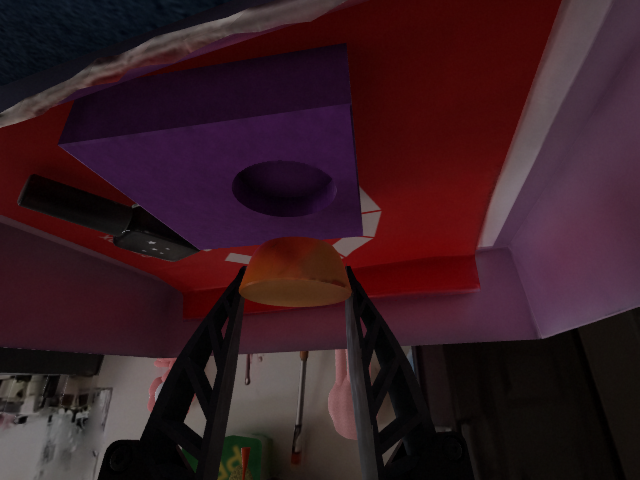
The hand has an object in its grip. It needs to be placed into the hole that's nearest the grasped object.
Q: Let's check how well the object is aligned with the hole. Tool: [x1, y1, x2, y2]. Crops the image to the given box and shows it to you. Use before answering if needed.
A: [150, 110, 380, 340]
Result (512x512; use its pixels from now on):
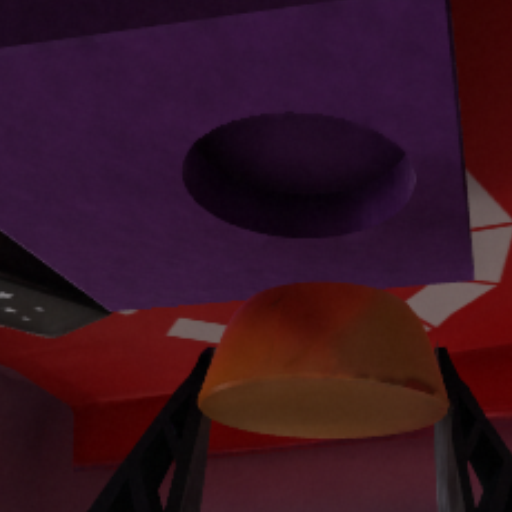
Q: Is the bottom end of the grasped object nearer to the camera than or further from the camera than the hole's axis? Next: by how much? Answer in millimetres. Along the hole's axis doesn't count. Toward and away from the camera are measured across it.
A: Further, 8.9 mm
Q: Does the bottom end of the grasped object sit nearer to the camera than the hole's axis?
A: No
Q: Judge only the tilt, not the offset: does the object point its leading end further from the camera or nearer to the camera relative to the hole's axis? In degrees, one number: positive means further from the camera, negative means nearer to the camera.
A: 0
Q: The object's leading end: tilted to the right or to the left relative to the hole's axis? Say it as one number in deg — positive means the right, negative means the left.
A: +1
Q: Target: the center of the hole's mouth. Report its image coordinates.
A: (300, 184)
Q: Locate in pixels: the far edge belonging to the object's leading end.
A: (325, 346)
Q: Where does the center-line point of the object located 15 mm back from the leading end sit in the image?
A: (325, 403)
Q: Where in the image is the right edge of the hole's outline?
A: (414, 187)
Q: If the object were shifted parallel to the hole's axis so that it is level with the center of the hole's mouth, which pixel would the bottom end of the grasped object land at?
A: (328, 211)
